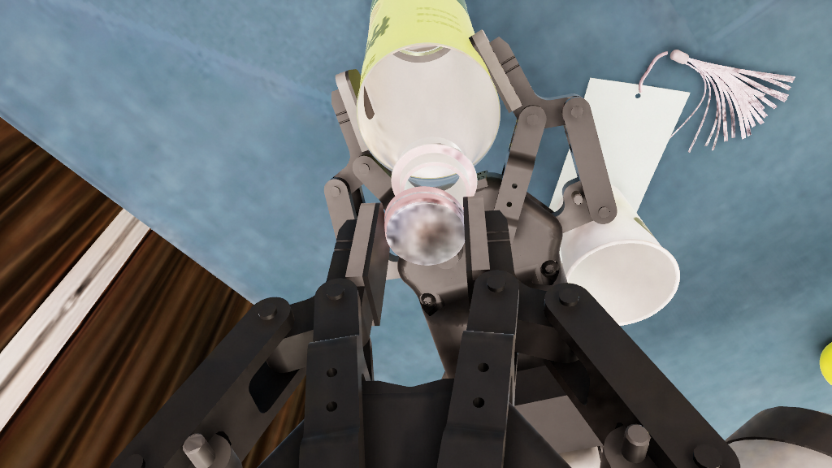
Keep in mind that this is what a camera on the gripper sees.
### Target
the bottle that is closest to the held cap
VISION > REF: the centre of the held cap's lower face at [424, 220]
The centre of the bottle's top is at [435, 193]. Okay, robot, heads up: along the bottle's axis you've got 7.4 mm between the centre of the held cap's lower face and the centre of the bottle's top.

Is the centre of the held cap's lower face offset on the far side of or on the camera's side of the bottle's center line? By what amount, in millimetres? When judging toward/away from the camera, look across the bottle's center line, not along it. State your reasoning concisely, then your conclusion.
Leading end at [424, 220], bottle at [435, 193]
Gap along the axis ≈ 7.4 mm
Pushed straight on, it lands at [425, 209]
Its miss has a component of 16.2 px away from the camera
Scale that way ≈ 2.38 px/mm
Offset = 16.2 / 2.38 = 6.8 mm
So: 6.8 mm to the far side

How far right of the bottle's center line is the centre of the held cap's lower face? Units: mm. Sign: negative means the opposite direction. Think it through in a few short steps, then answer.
Leading end at [424, 220], bottle at [435, 193]
Gap along the axis ≈ 7.4 mm
Pushed straight on, it lands at [425, 209]
Its miss has a component of 8.8 px left
Scale that way ≈ 2.82 px/mm
Offset = 8.8 / 2.82 = 3.1 mm
So: -3.1
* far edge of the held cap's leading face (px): [423, 252]
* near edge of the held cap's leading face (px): [426, 185]
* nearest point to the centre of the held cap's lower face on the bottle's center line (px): [434, 204]
